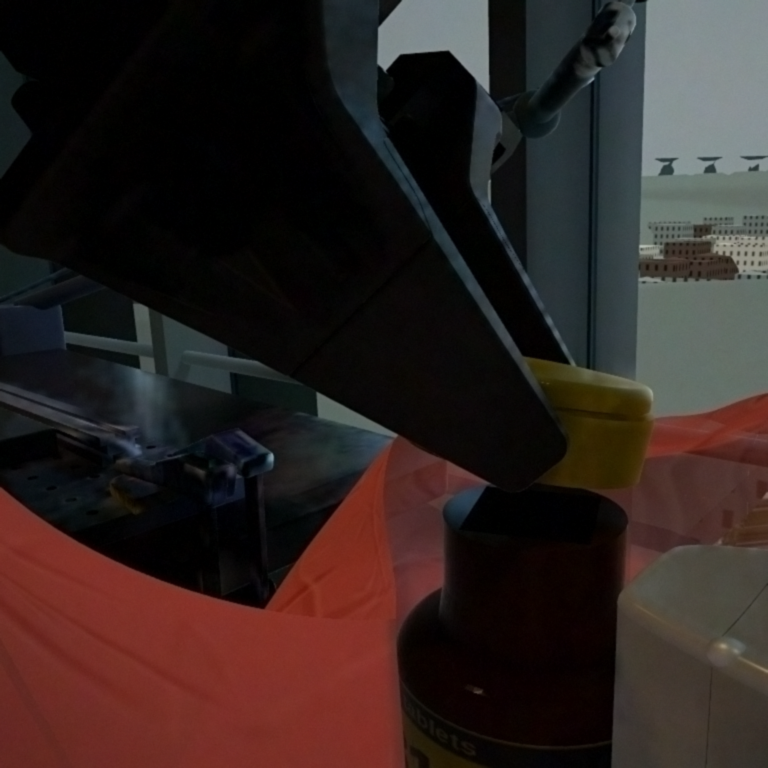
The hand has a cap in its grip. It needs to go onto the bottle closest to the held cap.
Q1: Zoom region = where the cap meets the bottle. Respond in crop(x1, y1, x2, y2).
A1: crop(350, 310, 760, 720)
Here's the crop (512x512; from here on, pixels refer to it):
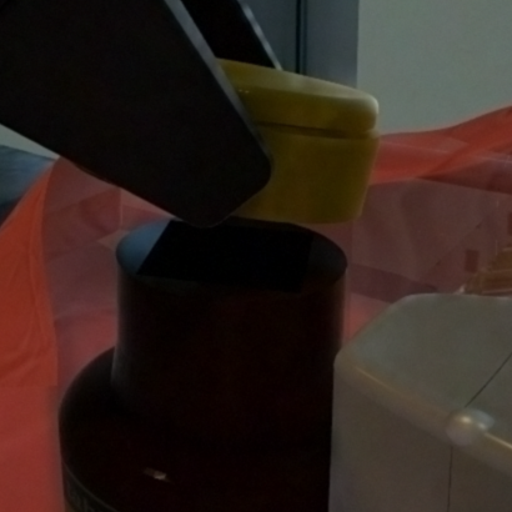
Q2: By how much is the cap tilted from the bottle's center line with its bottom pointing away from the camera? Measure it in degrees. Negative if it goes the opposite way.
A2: -7
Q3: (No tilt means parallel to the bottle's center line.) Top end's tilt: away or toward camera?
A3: away
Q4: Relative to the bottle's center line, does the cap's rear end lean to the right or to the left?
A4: right
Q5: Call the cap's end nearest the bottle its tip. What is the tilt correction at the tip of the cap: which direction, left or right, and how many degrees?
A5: Right, 10°
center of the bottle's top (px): (228, 252)
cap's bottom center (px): (210, 178)
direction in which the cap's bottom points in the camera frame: [-0.16, 0.98, 0.13]
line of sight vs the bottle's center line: 68 deg
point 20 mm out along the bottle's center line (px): (230, 111)
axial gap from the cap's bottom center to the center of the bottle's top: 10.5 mm
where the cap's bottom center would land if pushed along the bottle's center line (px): (210, 251)
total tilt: 12 deg
